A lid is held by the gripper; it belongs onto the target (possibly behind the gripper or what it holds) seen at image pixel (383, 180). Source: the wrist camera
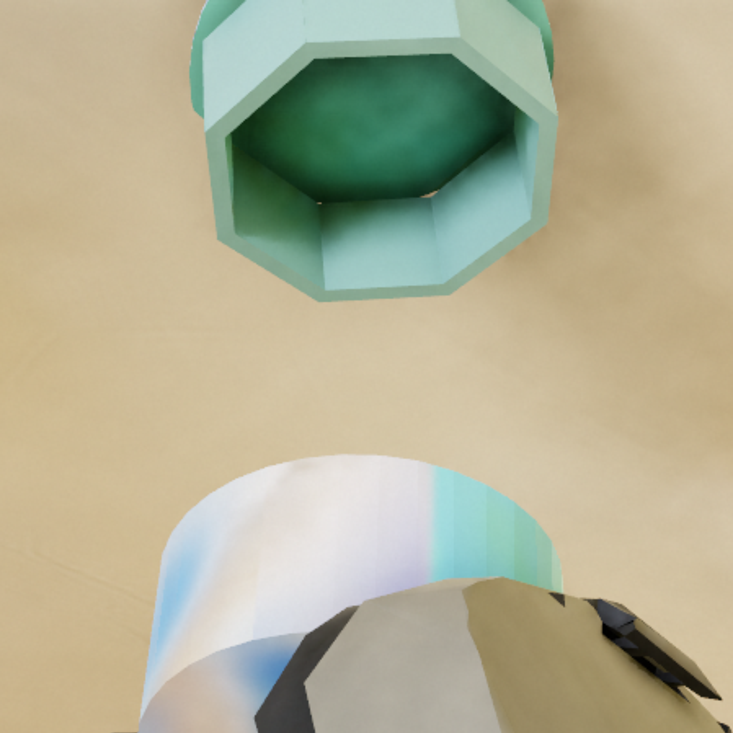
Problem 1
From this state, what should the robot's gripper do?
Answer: Tilt the lid's back end 5 degrees right, pivoting on its leading end. Shift the lid 4.3 mm right and 14.7 mm closer to the camera. Then push it straight on.
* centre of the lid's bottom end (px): [359, 590]
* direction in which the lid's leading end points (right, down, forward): [-0.01, -0.81, 0.59]
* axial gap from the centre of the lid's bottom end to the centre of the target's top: 27.4 mm
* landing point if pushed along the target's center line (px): [340, 318]
